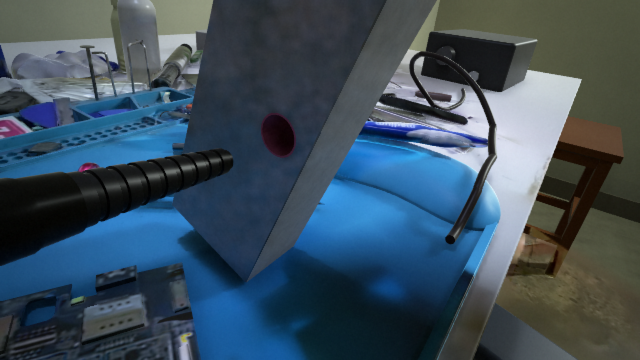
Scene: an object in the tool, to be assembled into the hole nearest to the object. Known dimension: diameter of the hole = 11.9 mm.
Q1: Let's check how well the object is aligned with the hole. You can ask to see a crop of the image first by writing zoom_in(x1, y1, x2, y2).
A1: zoom_in(130, 40, 330, 240)
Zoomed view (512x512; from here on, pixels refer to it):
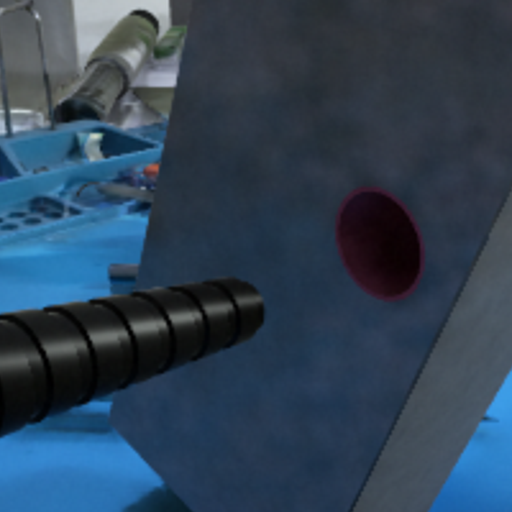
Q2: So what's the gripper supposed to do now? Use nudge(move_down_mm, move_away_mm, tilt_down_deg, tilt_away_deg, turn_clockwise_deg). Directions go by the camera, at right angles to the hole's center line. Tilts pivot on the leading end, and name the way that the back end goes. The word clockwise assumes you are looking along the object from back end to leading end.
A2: nudge(-0.9, -1.3, 5, 7, 0)
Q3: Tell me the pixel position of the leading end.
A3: (246, 306)
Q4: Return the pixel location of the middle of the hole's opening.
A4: (378, 244)
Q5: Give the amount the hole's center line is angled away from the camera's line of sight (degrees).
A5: 44.8 degrees
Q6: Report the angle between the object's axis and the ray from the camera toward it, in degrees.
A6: 46.4 degrees
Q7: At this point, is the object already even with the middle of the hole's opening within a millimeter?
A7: No
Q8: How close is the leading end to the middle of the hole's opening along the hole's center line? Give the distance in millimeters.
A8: 19 mm
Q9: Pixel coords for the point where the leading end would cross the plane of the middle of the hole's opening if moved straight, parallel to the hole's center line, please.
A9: (374, 255)
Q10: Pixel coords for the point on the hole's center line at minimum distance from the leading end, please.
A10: (249, 294)
